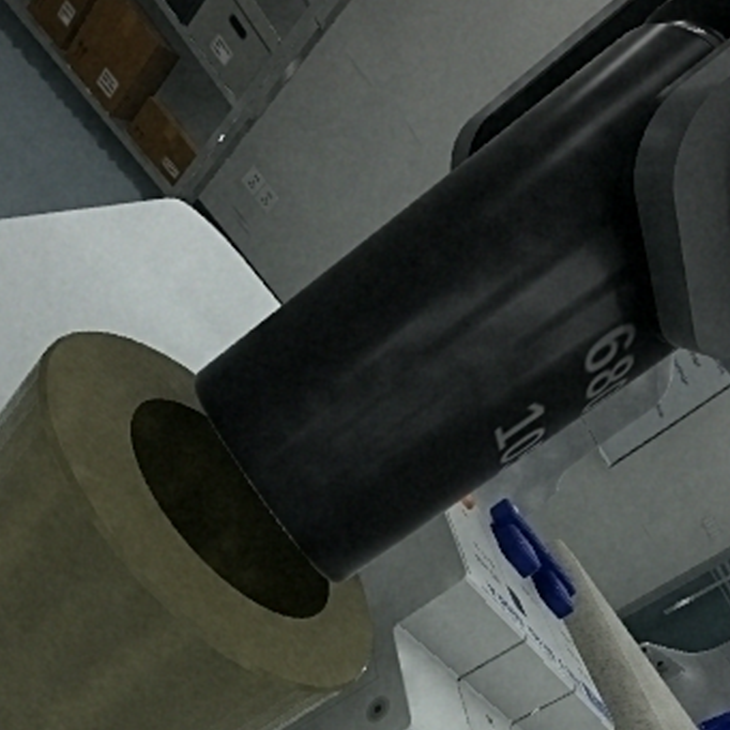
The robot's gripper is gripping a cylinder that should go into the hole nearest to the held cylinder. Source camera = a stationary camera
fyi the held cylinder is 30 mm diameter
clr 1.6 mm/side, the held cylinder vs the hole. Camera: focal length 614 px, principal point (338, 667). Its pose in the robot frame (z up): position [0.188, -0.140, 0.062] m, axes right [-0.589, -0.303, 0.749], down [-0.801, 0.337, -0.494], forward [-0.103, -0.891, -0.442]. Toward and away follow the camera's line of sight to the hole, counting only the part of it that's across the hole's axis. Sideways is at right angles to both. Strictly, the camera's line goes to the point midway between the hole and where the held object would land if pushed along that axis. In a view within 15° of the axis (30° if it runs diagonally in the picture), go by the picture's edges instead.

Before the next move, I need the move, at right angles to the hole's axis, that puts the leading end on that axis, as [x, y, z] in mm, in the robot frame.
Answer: [0.2, -0.1, 0.0]
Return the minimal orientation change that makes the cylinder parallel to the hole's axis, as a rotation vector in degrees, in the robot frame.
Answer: [-18, 2, 0]
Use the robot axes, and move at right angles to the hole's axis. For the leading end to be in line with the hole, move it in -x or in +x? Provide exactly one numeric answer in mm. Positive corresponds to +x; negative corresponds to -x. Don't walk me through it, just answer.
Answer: 0.2
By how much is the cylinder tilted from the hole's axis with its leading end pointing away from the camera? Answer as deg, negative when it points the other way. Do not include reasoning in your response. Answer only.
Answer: -17.0
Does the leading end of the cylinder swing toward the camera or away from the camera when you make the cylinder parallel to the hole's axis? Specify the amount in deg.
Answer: Away, 17.0°
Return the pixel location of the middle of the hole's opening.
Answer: (242, 508)
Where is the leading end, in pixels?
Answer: (266, 489)
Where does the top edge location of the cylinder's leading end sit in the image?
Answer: (190, 380)
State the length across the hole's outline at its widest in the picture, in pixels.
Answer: 274 px
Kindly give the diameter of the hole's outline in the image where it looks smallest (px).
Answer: 110 px
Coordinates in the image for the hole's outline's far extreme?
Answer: (276, 478)
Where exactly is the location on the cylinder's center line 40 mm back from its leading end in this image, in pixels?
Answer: (544, 283)
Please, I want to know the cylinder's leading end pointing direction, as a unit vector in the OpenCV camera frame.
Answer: [-0.82, 0.55, 0.15]
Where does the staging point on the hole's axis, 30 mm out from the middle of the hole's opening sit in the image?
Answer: (433, 337)
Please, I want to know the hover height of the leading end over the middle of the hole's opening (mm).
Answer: 4.3 mm
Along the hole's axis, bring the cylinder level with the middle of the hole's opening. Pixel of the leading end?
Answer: (243, 509)
